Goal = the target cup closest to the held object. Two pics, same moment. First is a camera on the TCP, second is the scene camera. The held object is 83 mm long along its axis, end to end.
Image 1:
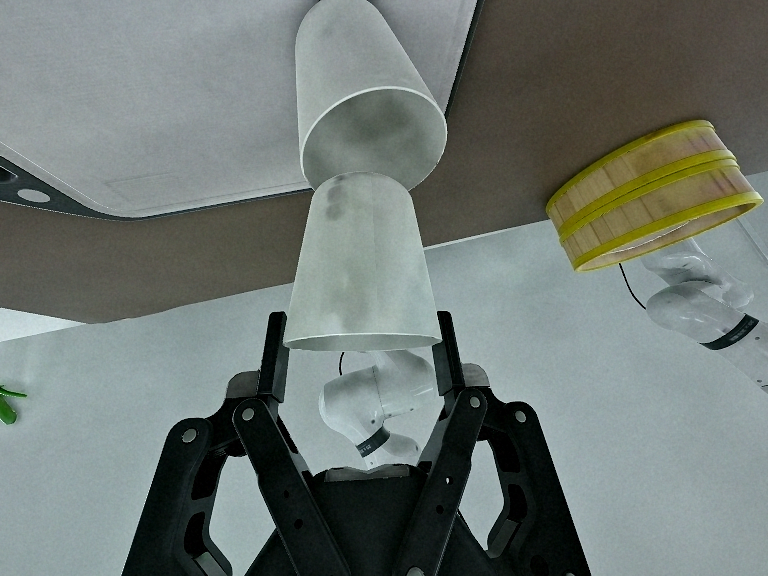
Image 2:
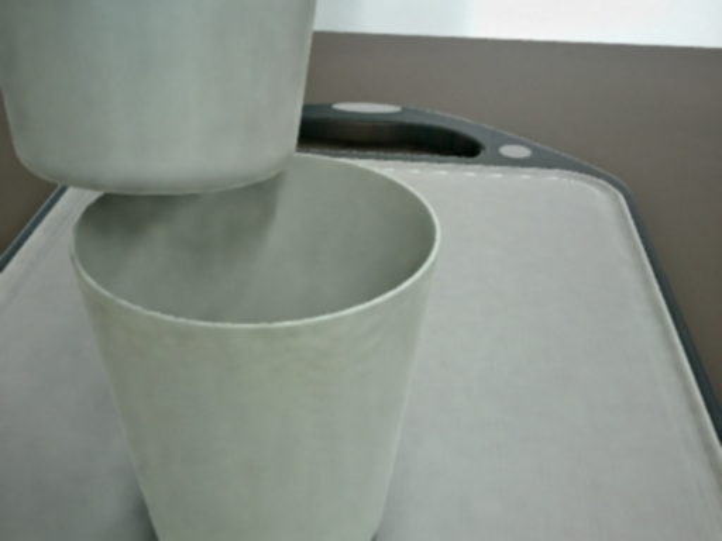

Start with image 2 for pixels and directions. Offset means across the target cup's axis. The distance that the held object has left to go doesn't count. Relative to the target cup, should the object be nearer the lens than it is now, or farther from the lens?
Nearer
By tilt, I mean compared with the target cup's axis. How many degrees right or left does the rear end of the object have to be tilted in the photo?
4° left.
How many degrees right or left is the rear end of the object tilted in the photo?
4° right.
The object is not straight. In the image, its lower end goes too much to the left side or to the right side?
left
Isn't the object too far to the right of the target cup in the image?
No
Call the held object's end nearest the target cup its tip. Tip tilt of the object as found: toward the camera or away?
As found, the tip is tilted 12° toward the camera.
